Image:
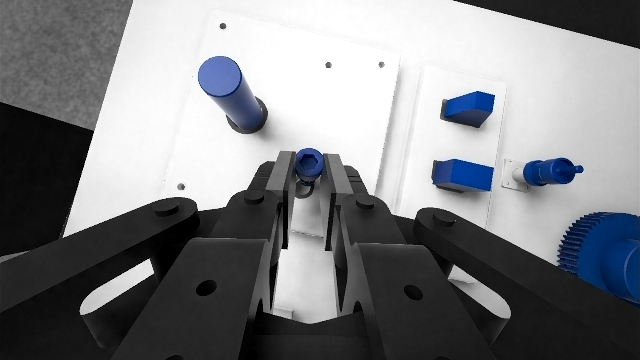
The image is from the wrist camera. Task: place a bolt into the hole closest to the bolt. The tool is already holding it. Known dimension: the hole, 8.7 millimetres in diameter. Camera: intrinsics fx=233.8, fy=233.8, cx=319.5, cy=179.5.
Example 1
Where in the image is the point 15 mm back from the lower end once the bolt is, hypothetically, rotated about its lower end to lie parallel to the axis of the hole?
(307, 176)
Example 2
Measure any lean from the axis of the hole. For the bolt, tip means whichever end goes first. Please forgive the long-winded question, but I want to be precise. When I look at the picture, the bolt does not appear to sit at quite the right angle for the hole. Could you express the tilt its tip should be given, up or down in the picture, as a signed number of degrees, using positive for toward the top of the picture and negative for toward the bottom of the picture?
+10°
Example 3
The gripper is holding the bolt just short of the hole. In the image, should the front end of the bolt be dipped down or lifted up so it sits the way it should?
up
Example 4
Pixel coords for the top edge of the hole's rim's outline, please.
(302, 178)
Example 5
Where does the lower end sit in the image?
(307, 179)
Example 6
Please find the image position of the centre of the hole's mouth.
(302, 186)
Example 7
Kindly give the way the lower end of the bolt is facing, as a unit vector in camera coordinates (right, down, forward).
[-0.07, 0.25, 0.97]
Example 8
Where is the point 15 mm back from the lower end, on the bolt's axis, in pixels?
(308, 171)
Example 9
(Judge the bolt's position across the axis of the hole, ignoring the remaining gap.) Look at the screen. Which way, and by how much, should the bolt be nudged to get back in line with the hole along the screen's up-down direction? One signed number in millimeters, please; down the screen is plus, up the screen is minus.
+3.9 mm
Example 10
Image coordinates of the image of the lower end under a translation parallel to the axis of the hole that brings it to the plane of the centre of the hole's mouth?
(307, 179)
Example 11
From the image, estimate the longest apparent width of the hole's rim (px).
17
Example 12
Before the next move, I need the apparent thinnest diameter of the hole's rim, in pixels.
16
